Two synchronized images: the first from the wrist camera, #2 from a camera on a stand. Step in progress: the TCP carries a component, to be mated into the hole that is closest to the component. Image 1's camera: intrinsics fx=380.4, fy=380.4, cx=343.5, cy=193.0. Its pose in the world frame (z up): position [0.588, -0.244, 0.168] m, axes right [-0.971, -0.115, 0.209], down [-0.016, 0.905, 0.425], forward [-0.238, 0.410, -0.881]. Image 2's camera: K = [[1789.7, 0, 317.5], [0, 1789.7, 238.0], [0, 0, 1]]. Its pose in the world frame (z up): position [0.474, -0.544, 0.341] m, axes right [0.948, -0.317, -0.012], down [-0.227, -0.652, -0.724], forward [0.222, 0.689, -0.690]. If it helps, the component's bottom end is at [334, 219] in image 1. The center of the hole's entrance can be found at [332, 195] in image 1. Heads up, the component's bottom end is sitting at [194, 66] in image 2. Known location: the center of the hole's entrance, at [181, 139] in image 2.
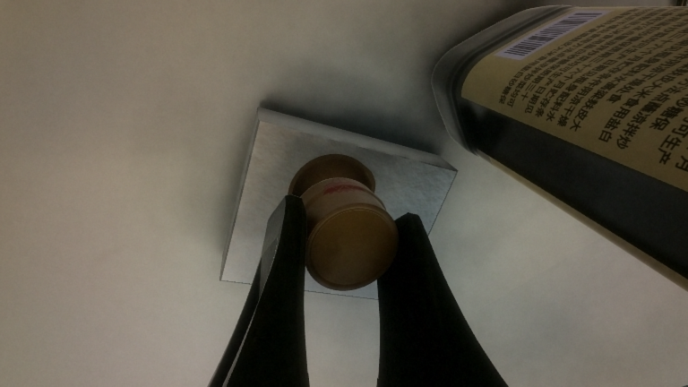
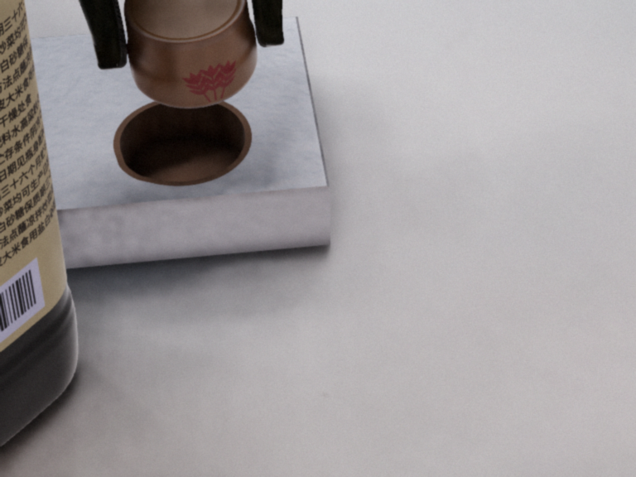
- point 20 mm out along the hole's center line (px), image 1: [341, 217]
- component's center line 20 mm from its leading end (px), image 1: [351, 245]
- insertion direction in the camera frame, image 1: [-0.21, -0.43, 0.88]
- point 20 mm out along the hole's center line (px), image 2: [177, 82]
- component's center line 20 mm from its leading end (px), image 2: [185, 8]
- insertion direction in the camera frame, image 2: [0.01, 0.72, 0.69]
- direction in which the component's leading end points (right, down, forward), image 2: [0.06, 0.66, 0.75]
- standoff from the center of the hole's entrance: 26.7 mm
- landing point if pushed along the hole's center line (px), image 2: [200, 142]
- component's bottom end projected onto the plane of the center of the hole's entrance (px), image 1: [323, 189]
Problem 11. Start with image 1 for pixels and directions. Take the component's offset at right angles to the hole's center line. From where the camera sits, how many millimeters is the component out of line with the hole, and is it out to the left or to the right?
2.7 mm, to the left
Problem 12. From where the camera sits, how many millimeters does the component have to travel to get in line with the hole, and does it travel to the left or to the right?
2.7 mm, to the right
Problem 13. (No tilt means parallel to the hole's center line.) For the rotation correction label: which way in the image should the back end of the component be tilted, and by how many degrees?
Left, 5.5°
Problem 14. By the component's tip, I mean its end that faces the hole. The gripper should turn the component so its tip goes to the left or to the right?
So the tip goes to the right.
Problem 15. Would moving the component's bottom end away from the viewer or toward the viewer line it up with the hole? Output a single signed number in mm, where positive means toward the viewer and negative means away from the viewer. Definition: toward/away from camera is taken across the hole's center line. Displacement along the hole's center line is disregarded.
-4.7
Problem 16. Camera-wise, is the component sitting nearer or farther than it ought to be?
nearer
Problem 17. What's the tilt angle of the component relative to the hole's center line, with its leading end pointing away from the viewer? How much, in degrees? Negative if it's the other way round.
1.4
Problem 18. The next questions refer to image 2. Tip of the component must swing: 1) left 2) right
1
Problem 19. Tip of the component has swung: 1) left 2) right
2
